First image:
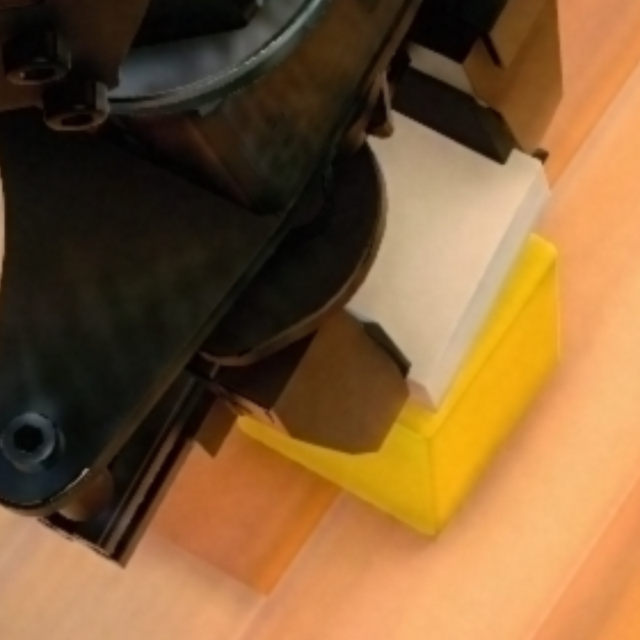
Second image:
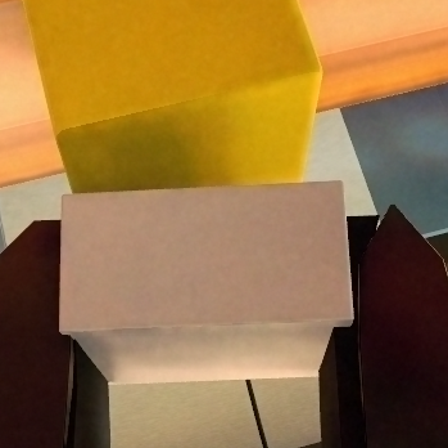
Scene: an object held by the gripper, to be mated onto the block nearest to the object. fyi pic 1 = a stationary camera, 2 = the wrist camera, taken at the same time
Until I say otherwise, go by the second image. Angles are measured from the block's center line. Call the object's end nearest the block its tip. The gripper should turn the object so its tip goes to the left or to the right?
So the tip goes to the left.
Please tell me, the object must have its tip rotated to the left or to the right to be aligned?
To the left.
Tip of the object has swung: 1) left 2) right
2
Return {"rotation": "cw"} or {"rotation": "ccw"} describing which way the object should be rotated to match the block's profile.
{"rotation": "cw"}
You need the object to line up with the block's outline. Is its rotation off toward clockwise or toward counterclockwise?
It's off toward counterclockwise.
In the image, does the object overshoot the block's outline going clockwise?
No.
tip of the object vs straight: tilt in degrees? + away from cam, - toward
-3°
